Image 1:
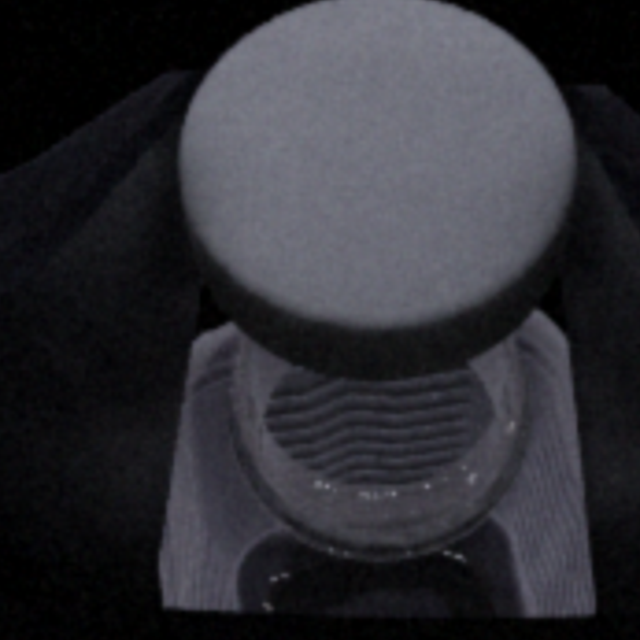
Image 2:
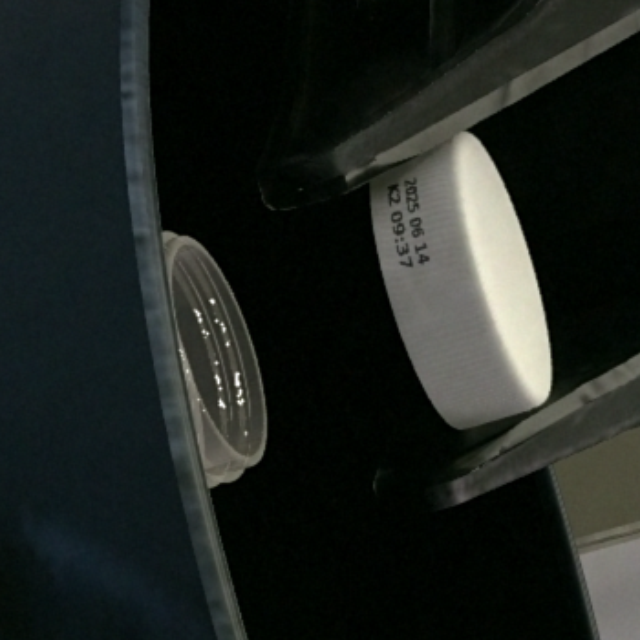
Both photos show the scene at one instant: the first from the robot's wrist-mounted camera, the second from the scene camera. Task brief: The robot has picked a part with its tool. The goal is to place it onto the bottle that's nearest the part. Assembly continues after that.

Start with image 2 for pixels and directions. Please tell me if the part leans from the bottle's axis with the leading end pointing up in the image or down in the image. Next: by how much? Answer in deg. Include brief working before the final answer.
Leading end at [422, 292]
10 mm back along its center line: [490, 271]
If it were straight, that would be at [490, 271]
The difference has a component of 0.7 px down in the image
At about 7.29 px/mm, that's 0.7 / 7.29 = 0.1 mm
Its back end leans asin(0.1 / 10) = 1° that way, so its leading end points up in the image
Final answer: 1 deg up

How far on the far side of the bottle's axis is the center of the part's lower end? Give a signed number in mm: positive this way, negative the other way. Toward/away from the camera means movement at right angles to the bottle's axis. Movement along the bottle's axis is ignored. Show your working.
Image 2: leading end at [422, 292], bottle at [220, 350]
Image 1: leading end at [378, 208], bottle at [377, 365]
Let g be the gap along the axis, d the offset away from image 2's camera, and s the offset downward in image 2
s ≈ 0.7 mm
In image 2 it looks 29.2 mm out along the axis: 0.96 g + 0.29 d = 29.2
In image 1 it looks 16.5 mm out along the axis: 0.37 g - 0.89 d + 0.27 s = 16.5
Solving: g = 31.9 mm, d = -5.0 mm
Final answer: -5.0

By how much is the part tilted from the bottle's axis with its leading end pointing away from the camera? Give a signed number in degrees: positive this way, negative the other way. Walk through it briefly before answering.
Leading end at [422, 292]
10 mm back along its center line: [490, 271]
If it were straight, that would be at [490, 271]
The difference has a component of 0.4 px towards the camera
At about 1.19 px/mm, that's 0.4 / 1.19 = 0.3 mm
Its back end leans asin(0.3 / 10) = 2° that way, so its leading end points away from the camera
Final answer: 2

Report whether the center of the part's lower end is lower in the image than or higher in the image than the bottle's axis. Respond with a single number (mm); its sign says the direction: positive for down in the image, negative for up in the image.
0.7
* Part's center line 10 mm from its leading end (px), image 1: [377, 156]
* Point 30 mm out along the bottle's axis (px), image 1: [373, 259]
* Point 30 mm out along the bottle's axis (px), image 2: [413, 289]
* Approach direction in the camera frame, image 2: [-0.93, 0.27, 0.25]
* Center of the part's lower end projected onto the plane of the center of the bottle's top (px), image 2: [212, 358]
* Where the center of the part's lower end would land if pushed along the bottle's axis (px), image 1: [382, 329]
